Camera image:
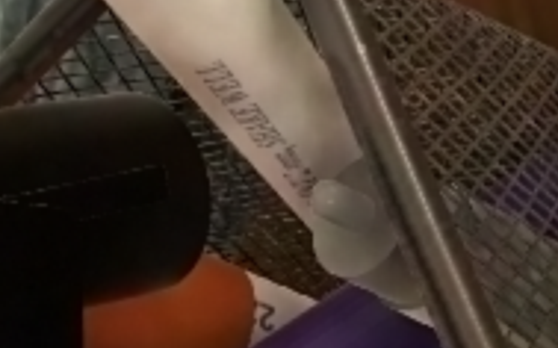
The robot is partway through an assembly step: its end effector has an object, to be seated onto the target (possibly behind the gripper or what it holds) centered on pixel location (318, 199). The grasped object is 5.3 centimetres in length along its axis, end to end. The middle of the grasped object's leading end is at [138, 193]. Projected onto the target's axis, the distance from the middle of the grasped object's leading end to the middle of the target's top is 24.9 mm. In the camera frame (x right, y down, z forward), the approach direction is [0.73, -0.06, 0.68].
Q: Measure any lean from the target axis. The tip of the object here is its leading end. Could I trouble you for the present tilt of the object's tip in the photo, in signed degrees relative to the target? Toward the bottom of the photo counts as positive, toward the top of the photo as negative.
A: -8°

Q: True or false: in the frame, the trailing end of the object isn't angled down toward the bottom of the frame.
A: False

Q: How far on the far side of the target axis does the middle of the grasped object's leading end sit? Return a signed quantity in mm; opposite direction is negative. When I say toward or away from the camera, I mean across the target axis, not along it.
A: -0.2

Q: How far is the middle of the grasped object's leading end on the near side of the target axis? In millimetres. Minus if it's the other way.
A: 0.2
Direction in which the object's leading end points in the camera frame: [0.68, -0.21, 0.70]
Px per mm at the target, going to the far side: 7.1
